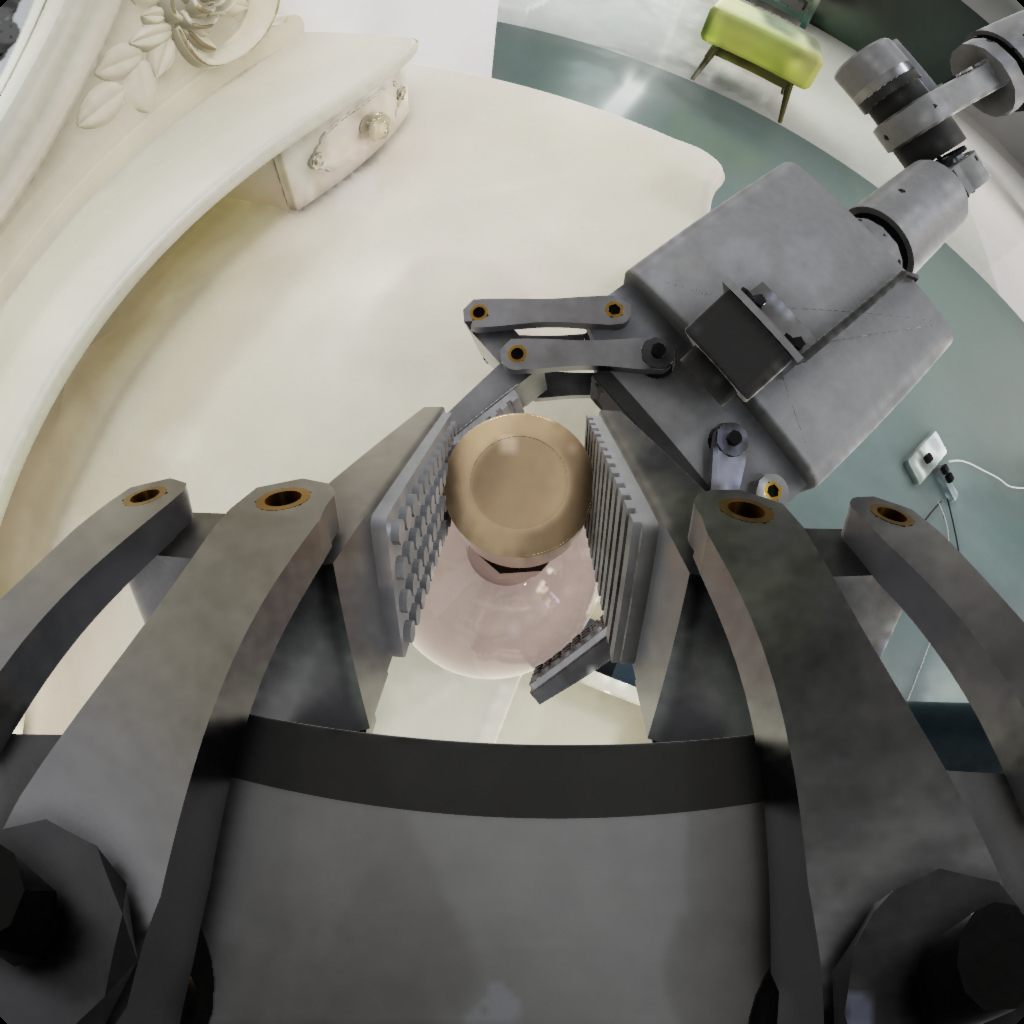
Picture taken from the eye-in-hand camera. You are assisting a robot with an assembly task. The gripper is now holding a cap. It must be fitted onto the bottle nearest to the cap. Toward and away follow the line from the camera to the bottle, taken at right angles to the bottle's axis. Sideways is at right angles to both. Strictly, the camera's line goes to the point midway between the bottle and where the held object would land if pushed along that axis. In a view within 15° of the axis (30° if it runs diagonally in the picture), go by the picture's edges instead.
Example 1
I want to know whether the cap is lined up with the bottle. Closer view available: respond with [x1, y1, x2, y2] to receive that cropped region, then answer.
[410, 400, 660, 650]
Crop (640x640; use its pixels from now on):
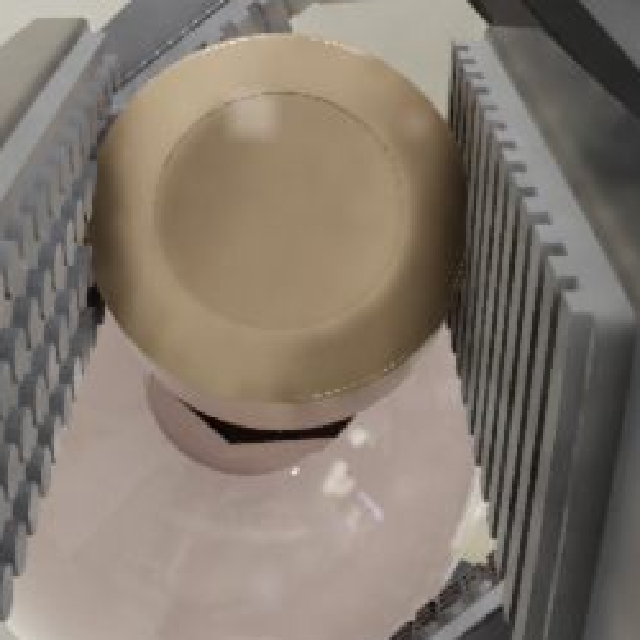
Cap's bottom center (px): (281, 259)
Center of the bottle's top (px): (274, 314)
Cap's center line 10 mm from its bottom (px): (280, 225)
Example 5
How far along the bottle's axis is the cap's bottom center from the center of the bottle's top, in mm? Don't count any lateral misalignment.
Hard to tell when looking along the axis: about 0 to 8 mm. A side view would help.
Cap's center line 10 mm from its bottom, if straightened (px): (296, 224)
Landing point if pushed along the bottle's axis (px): (274, 275)
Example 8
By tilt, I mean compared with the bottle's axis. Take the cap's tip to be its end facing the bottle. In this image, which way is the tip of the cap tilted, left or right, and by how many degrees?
Right, 6 degrees
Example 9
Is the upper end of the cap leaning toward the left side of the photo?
Yes
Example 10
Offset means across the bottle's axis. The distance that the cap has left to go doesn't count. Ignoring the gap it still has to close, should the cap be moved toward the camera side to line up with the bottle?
Yes
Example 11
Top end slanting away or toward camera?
toward
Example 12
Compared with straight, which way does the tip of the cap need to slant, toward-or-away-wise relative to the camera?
Toward the camera
